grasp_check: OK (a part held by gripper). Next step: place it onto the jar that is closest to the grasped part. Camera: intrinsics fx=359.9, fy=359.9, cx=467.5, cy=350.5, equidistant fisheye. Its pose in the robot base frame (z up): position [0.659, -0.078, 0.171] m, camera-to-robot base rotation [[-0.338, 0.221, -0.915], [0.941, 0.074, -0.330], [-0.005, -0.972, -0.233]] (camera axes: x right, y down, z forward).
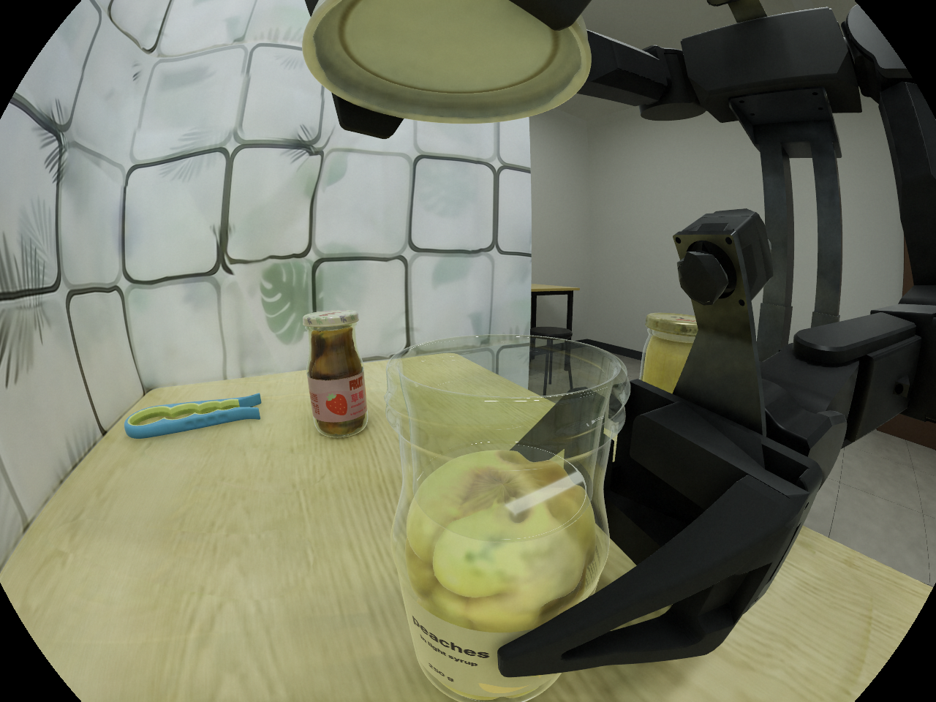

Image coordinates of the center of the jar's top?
[507, 355]
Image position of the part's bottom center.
[444, 68]
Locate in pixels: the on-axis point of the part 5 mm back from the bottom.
[446, 51]
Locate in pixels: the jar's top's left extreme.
[388, 355]
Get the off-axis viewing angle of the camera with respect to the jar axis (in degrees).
75.8
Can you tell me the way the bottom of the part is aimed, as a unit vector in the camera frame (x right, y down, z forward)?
[-0.07, 0.98, 0.18]
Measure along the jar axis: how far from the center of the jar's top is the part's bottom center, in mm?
63 mm
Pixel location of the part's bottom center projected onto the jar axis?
[505, 84]
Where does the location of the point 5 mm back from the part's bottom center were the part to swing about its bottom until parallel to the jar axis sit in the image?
[444, 50]
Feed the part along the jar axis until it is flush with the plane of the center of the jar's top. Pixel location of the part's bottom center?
[445, 365]
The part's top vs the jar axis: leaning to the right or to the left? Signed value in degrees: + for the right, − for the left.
4.4
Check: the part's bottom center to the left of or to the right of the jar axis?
left
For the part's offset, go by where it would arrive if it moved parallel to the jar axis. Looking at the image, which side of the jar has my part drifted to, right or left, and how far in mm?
Left, 13 mm
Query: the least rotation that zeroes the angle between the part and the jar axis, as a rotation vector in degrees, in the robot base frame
[3, 4, 0]
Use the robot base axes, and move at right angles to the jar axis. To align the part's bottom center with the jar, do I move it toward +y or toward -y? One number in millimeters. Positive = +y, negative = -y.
10
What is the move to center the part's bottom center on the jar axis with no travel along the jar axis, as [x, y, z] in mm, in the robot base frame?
[-11.7, 9.9, 0.0]
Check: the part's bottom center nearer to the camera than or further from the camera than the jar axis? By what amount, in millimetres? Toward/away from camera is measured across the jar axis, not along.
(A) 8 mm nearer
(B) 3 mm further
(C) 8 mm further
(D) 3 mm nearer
A
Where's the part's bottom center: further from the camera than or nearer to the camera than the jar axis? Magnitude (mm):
8 mm nearer
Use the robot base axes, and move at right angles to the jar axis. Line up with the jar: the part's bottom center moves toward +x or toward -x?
-x
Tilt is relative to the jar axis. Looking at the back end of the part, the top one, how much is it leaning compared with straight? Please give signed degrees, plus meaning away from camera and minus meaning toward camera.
+3.2°
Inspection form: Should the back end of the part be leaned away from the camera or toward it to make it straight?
The back end should be leaned 3.2° toward the camera.
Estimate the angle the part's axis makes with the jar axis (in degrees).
5.4
